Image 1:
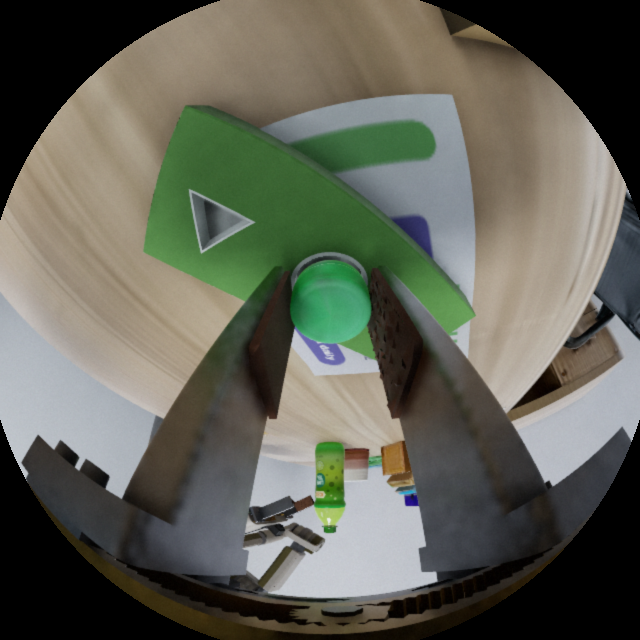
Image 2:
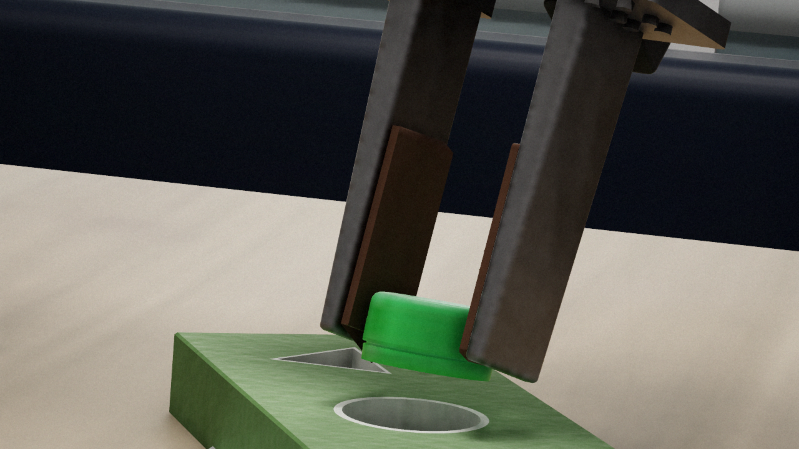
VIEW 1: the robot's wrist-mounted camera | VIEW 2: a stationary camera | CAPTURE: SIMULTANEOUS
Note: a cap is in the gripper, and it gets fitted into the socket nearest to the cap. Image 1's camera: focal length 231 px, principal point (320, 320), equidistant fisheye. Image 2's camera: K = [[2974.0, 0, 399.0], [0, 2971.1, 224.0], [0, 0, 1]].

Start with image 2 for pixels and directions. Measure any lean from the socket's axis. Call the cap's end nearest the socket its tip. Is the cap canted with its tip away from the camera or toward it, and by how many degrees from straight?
Tip toward the camera, 9°
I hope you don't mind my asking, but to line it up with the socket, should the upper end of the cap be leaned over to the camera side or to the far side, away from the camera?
Camera side
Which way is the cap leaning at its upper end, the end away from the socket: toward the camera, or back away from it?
Back away from it
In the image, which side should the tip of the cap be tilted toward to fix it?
Right
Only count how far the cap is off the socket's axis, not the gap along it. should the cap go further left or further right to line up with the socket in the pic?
further left
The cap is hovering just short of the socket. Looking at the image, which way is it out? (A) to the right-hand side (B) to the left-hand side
A
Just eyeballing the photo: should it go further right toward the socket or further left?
It should go further left.
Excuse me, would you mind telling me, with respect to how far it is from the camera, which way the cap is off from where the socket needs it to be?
Too far from the camera
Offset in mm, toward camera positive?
-3 mm
